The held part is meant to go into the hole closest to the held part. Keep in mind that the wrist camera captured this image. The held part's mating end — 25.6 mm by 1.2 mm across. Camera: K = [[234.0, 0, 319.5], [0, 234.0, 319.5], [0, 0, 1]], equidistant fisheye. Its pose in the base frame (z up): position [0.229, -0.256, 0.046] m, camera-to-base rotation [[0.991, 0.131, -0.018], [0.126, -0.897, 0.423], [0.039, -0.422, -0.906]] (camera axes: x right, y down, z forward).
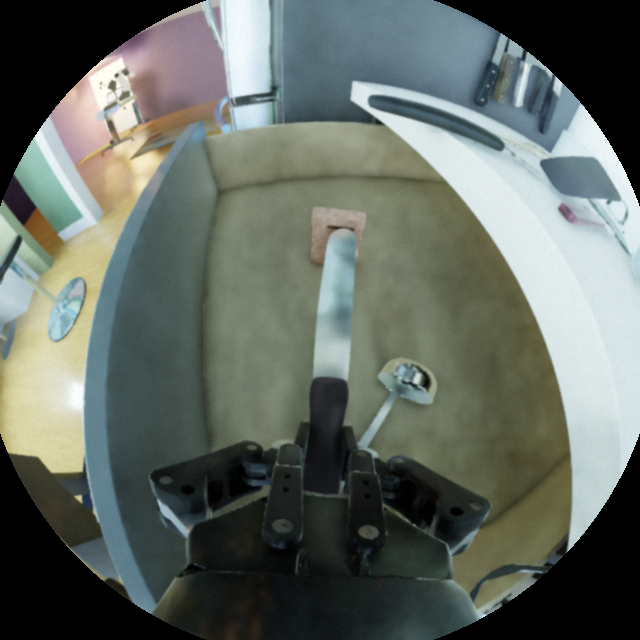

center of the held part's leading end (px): (343, 228)
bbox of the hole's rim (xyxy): [326, 225, 354, 231]
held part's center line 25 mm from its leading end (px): (341, 245)
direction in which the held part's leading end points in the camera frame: [0.12, -0.90, 0.43]
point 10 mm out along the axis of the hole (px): (340, 234)
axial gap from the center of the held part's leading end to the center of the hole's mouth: 0.0029 m
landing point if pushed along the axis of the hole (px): (343, 226)
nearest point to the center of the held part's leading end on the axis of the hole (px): (340, 230)
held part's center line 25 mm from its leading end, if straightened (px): (342, 245)
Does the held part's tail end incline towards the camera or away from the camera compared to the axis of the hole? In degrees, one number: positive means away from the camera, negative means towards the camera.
0
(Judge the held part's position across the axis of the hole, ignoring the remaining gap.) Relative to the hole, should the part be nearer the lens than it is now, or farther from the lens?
Farther
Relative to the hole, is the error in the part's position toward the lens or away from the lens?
Toward the lens
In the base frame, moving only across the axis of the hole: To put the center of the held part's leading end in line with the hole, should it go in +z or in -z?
-z
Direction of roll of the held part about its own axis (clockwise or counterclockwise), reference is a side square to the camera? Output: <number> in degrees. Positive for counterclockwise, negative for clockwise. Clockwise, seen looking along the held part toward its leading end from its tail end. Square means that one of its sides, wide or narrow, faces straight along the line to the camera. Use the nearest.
+11
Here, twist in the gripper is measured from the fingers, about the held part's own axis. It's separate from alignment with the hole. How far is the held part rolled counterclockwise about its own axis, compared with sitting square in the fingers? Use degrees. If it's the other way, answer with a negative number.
+12
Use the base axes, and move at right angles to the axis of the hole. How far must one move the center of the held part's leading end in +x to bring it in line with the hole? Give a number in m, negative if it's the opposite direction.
-0.0022
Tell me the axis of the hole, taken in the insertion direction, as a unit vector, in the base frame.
[-0.03, 1.00, 0.00]
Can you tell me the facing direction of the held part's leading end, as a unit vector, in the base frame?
[-0.01, 1.00, 0.00]
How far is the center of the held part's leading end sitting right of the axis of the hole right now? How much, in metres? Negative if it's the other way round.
+0.0024
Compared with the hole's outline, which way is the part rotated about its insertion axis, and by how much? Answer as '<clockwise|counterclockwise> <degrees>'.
counterclockwise 14
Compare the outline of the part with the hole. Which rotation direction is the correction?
Clockwise
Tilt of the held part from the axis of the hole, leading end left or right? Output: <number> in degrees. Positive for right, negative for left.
+1
